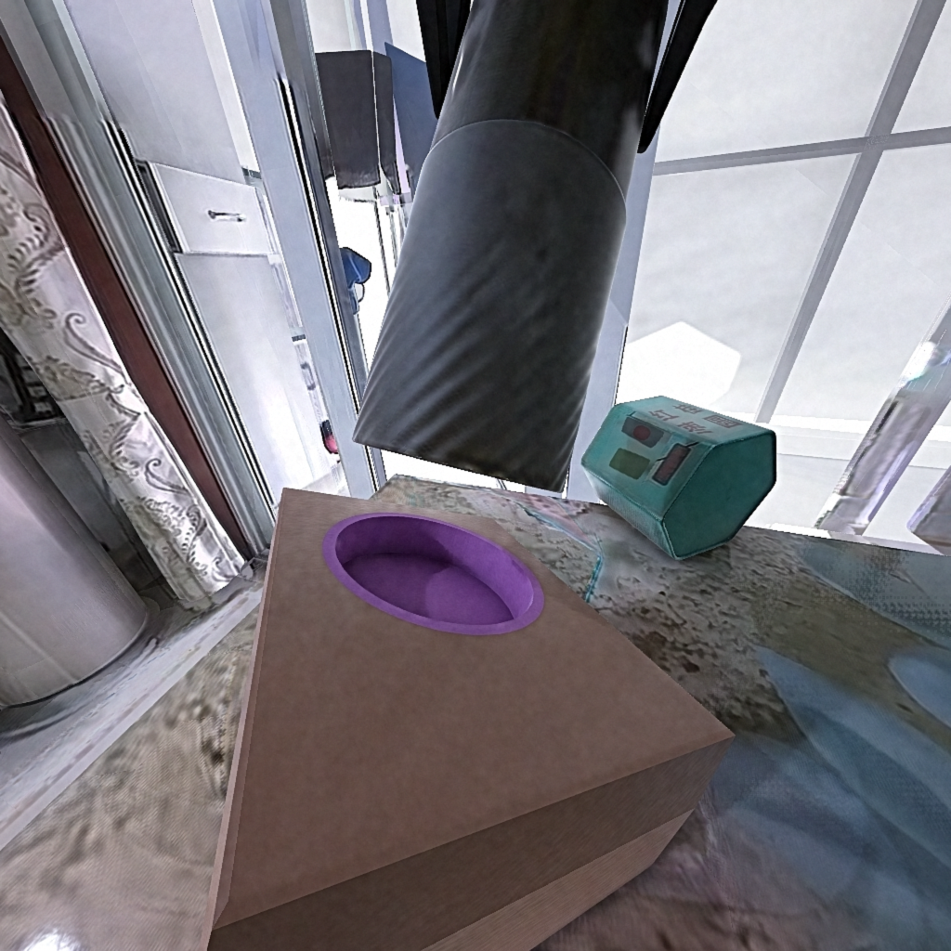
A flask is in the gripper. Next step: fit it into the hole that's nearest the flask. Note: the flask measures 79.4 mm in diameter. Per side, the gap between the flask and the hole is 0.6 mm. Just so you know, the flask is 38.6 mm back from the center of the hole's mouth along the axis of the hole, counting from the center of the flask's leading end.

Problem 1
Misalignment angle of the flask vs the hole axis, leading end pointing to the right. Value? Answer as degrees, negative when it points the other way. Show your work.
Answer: Leading end at (458, 467)
50 mm back along its center line: (490, 340)
If it were straight, that would be at (500, 335)
The difference has a component of 8.8 px to the left
At about 2.73 px/mm, that's 8.8 / 2.73 = 3.2 mm
Its back end leans asin(3.2 / 50) = 4° that way, so its leading end points to the right
Answer: 4
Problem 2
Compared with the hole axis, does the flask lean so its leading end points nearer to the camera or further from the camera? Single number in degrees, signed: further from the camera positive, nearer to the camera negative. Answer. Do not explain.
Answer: -10
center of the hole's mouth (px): (439, 558)
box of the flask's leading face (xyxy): [352, 441, 562, 494]
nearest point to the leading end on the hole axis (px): (467, 469)
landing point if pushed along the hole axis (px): (430, 557)
